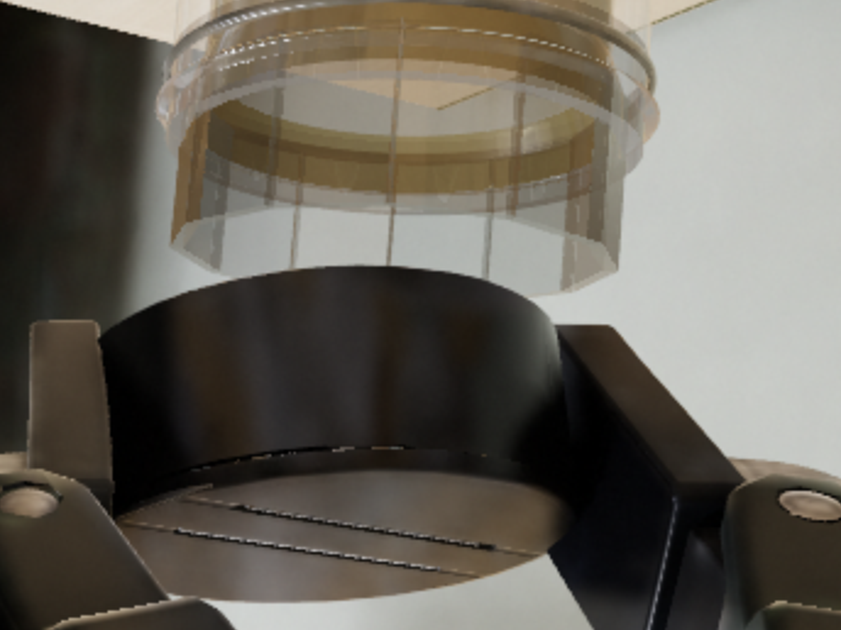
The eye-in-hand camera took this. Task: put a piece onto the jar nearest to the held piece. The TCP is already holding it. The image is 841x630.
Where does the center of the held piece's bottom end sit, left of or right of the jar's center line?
left
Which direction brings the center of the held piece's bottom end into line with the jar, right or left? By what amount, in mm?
6.8 mm right
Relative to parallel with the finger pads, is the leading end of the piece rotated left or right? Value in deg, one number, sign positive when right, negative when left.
-1
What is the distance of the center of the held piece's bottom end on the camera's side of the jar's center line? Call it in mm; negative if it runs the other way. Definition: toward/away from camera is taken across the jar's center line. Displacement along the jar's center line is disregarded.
-9.1
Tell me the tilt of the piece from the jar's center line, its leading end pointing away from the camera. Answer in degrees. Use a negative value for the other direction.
13
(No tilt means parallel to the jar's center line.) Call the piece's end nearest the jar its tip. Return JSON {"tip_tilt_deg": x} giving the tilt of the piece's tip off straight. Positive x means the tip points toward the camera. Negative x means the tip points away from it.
{"tip_tilt_deg": -13}
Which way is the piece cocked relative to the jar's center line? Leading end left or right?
left
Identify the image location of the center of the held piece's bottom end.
x=310, y=367
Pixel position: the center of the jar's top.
x=386, y=259
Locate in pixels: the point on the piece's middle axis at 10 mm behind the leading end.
x=318, y=456
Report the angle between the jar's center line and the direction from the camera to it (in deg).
77
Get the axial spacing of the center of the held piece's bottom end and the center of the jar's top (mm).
10.1
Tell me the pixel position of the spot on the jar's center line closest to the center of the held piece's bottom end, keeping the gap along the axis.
x=378, y=358
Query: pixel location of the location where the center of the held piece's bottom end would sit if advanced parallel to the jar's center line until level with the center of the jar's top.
x=318, y=275
